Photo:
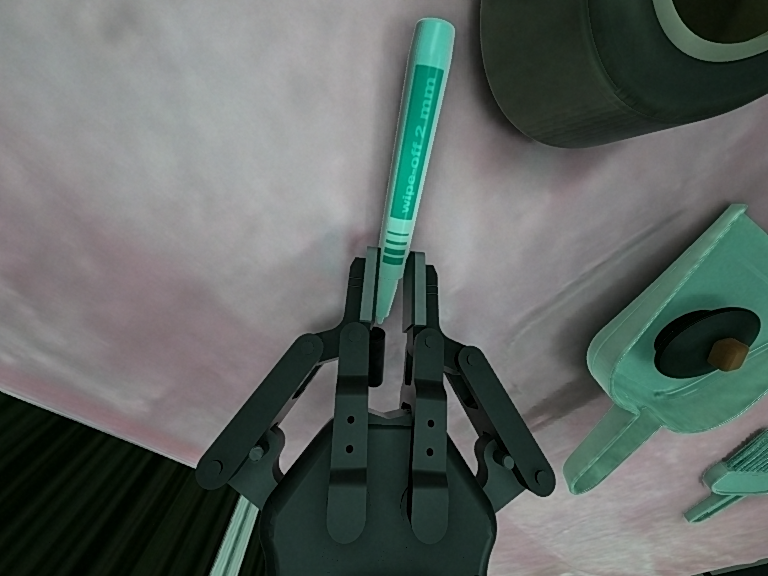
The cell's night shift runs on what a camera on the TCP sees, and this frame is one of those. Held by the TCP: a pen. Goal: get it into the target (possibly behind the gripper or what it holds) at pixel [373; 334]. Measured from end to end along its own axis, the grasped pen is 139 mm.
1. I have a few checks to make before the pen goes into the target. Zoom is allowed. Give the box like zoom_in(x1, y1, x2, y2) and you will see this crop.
zoom_in(310, 260, 410, 360)
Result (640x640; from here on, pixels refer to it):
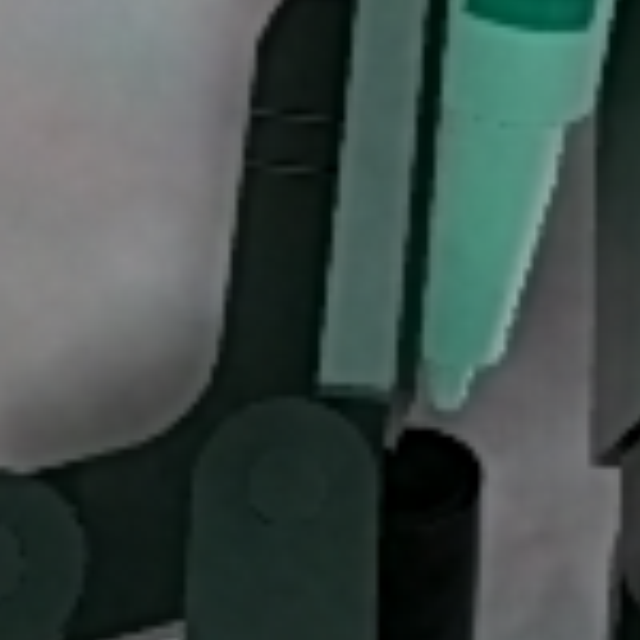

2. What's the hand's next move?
Swing the pen's back end 9° left and 3° to the far side, pivoting on its leading end. Move the pen 4.2 mm left and 2.5 mm to the near side. Then guide it straight in.

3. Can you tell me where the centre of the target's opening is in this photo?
(403, 473)

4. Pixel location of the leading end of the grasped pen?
(444, 404)

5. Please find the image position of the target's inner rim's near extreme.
(403, 513)

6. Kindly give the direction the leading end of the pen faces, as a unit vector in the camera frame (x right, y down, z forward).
[-0.16, 0.85, 0.51]

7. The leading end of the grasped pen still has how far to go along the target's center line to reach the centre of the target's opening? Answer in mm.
6.6 mm

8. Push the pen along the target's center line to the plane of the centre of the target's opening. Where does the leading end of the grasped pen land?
(445, 457)

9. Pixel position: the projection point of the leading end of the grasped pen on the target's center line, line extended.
(402, 420)

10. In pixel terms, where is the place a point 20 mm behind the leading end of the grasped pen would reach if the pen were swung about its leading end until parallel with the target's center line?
(444, 232)

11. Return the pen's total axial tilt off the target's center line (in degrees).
9
